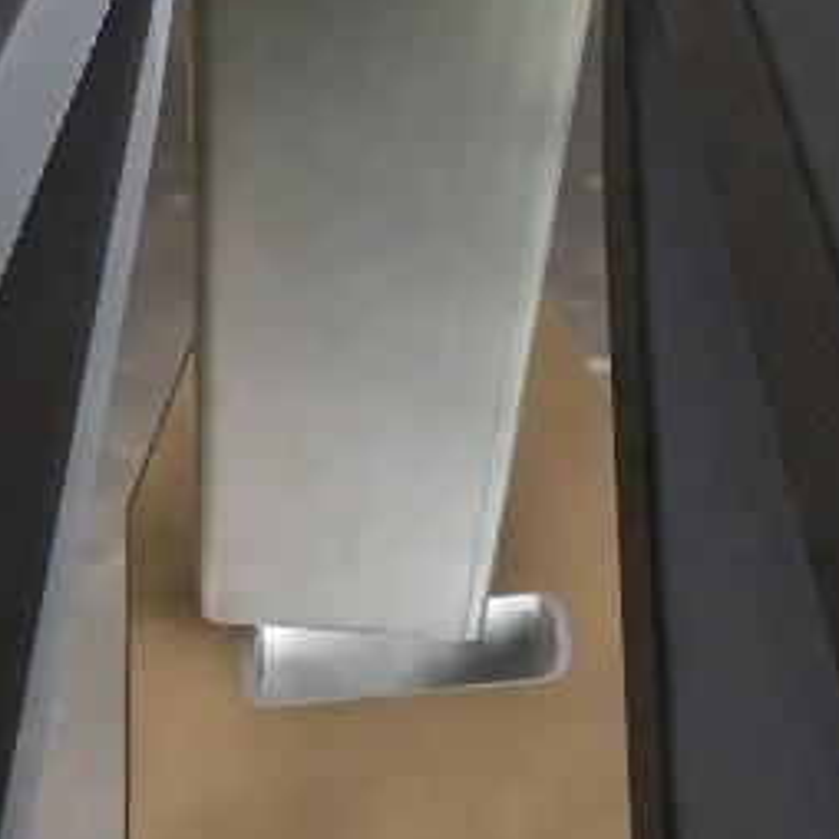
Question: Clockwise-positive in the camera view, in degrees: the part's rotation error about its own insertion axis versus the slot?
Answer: 8.8°
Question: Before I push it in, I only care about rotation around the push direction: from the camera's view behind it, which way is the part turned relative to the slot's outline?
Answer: Clockwise
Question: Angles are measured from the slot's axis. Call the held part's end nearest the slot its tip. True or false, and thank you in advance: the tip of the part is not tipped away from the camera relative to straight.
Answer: False
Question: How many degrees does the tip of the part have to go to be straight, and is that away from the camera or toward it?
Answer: 3.6°, toward the camera
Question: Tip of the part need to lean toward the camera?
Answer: Yes
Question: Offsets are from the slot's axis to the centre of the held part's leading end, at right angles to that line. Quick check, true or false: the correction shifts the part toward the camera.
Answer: True
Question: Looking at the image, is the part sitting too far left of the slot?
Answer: Yes
